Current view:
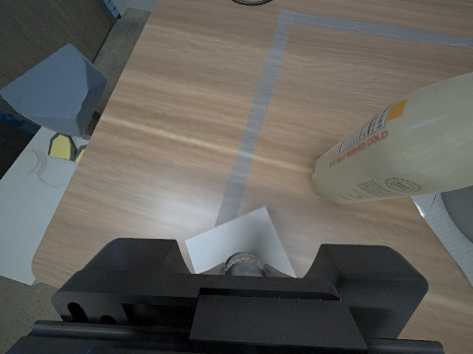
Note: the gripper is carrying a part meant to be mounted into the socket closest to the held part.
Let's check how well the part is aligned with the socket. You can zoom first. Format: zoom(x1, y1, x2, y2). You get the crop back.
zoom(190, 210, 290, 310)
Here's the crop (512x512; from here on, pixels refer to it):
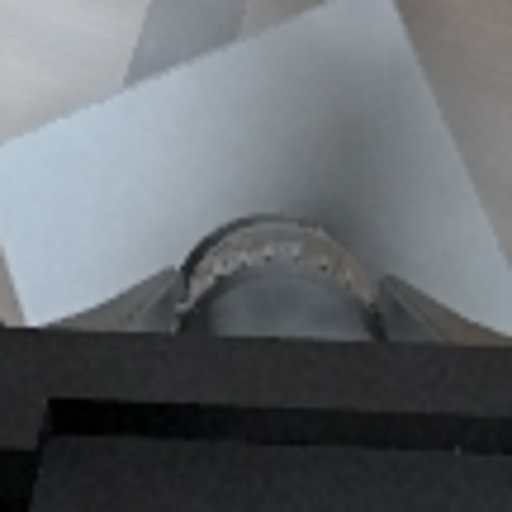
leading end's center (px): (279, 327)
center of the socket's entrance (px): (269, 324)
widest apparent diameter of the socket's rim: 227 px
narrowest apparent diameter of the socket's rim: 206 px
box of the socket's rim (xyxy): [166, 214, 373, 440]
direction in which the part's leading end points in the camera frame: [0.04, 0.24, 0.97]
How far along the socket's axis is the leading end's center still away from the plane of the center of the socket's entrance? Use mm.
Hard to tell at this size: probably 1 to 21 mm. A closer look would help.
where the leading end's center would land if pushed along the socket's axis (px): (279, 302)
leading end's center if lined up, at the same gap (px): (268, 351)
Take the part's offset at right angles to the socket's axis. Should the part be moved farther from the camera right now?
Yes
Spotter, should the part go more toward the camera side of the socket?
No
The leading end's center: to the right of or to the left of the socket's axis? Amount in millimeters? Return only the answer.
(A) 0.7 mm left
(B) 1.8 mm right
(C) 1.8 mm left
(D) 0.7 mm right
B
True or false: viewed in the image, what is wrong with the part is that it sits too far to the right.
True
